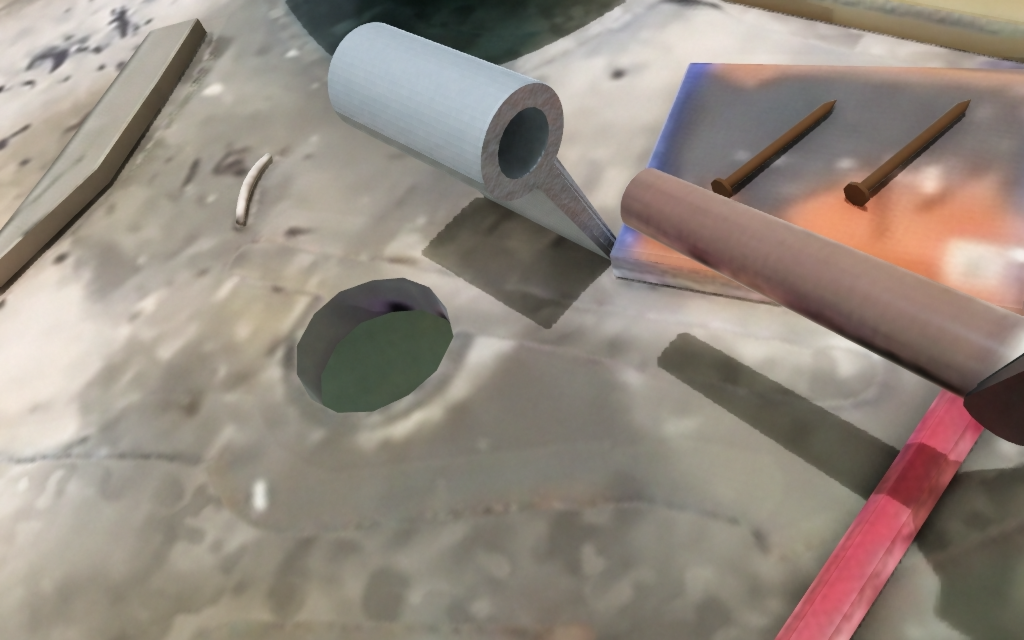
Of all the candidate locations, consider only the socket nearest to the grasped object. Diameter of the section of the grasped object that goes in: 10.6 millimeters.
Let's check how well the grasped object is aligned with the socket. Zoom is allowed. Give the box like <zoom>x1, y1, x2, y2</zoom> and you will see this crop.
<zoom>330, 0, 780, 450</zoom>
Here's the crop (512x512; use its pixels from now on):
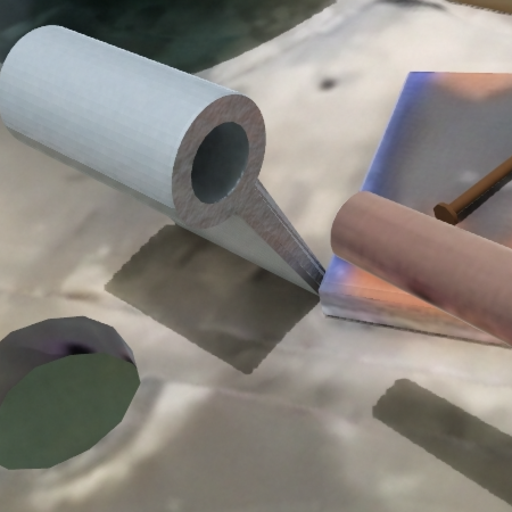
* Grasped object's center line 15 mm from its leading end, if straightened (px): [442, 263]
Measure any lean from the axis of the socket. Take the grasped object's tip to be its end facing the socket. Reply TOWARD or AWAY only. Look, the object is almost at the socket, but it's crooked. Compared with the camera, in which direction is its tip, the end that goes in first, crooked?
AWAY
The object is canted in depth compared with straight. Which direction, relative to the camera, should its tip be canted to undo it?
Toward the camera
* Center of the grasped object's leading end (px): [348, 222]
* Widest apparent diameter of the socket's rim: 86 px
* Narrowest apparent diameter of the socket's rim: 51 px
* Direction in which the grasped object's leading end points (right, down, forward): [-0.67, -0.45, 0.59]
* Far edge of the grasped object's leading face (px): [365, 229]
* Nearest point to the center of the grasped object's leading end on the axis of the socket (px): [350, 220]
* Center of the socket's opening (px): [220, 163]
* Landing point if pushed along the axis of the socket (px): [219, 165]
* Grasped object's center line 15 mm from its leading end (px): [438, 263]
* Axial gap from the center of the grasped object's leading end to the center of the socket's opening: 24.6 mm
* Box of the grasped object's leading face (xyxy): [325, 188, 371, 255]
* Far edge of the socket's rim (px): [243, 173]
